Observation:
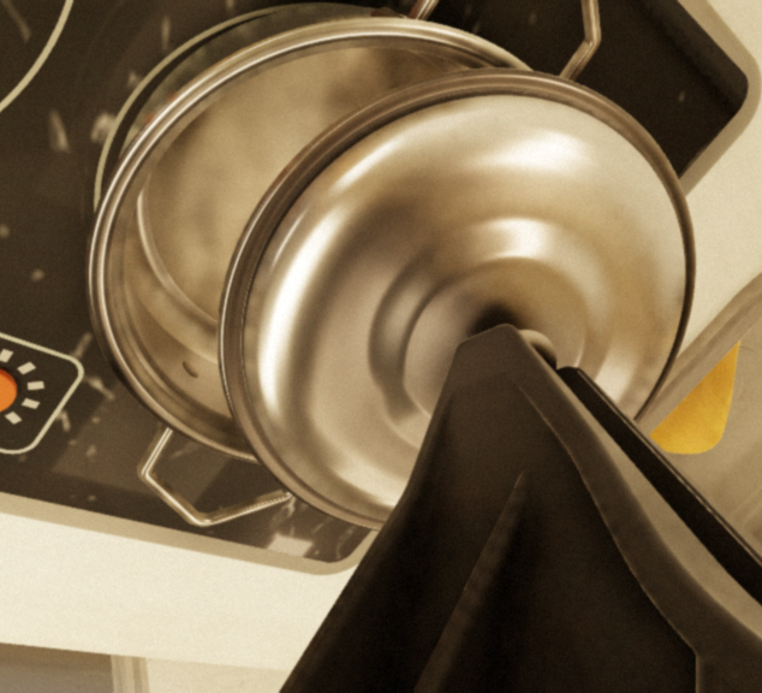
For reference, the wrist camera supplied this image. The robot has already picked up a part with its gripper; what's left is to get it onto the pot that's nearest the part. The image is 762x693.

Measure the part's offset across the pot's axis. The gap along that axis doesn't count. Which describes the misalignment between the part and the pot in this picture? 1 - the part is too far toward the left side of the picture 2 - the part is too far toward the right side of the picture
2
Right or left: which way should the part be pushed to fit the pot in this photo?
It should be pushed to the left.
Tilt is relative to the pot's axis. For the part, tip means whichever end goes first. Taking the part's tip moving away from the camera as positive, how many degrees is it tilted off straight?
10°
